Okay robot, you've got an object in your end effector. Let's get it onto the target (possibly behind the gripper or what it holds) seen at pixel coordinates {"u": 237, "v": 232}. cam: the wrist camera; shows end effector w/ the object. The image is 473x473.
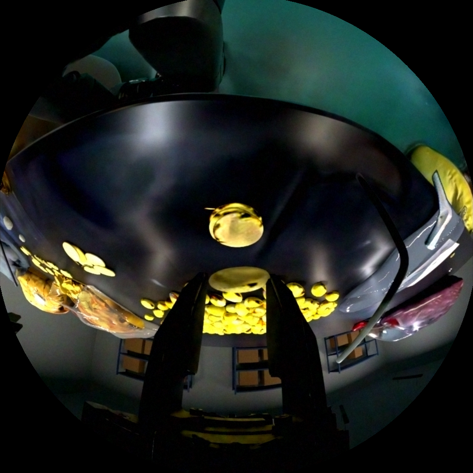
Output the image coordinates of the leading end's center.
(239, 278)
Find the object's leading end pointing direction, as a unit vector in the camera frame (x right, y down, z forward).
[-0.06, -0.80, 0.60]
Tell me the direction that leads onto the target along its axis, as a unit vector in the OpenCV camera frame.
[-0.01, -0.76, 0.65]
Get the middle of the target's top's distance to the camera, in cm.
11.0 cm
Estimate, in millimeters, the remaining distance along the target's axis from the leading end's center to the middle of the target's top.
33.4 mm
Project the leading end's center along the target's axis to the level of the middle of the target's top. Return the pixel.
(238, 232)
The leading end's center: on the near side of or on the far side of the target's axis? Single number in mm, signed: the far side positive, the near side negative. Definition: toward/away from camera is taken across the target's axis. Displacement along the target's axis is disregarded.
-0.4
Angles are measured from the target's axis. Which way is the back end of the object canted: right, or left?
It's canted right.
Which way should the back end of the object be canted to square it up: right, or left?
It should be canted left.
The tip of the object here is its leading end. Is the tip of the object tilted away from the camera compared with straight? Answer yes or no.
no
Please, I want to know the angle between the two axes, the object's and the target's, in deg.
5°
